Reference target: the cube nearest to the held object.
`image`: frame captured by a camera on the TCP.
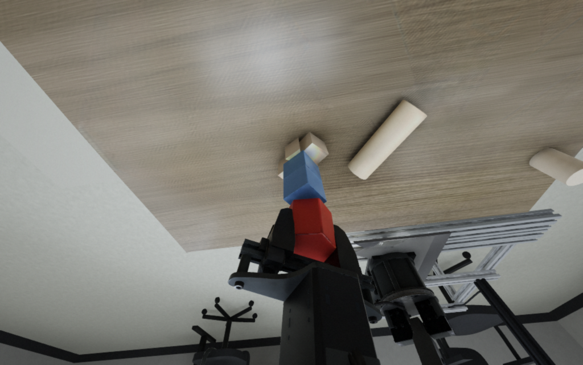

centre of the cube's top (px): (305, 200)
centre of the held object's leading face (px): (307, 214)
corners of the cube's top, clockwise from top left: (282, 199), (308, 182), (327, 201), (303, 216)
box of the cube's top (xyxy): [282, 182, 327, 216]
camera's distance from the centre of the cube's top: 18.3 cm
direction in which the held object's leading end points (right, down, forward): [0.06, -0.57, 0.82]
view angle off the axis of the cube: 43°
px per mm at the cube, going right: 1.1
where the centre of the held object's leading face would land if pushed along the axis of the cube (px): (307, 210)
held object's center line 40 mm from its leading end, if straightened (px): (313, 251)

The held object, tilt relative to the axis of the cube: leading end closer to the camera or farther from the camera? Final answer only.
farther

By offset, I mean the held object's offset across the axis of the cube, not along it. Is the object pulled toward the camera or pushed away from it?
pushed

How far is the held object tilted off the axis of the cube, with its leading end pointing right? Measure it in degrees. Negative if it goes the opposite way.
5

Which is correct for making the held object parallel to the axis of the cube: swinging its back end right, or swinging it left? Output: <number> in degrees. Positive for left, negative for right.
-5
